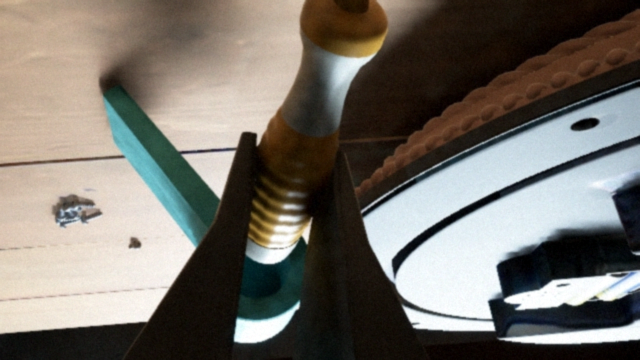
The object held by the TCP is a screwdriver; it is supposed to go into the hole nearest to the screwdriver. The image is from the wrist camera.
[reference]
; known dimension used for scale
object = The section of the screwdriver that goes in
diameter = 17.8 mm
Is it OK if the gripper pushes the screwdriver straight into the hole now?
No. Tilt the screwdriver's rear end 2° left and 20° toward the camera, pivoting on its leading end. Move the screwdriver 0.5 mm left and 2.3 mm toward the camera. Then slide it straight in.
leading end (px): (263, 246)
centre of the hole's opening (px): (256, 264)
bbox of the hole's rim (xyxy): [222, 232, 290, 297]
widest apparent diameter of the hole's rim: 69 px
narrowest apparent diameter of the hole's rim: 65 px
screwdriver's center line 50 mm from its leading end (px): (313, 108)
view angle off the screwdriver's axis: 38°
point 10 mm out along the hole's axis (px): (259, 253)
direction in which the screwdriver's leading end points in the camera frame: [-0.27, 0.65, 0.71]
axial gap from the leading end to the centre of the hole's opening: 9.6 mm
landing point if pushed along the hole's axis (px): (260, 257)
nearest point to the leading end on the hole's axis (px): (259, 254)
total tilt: 20°
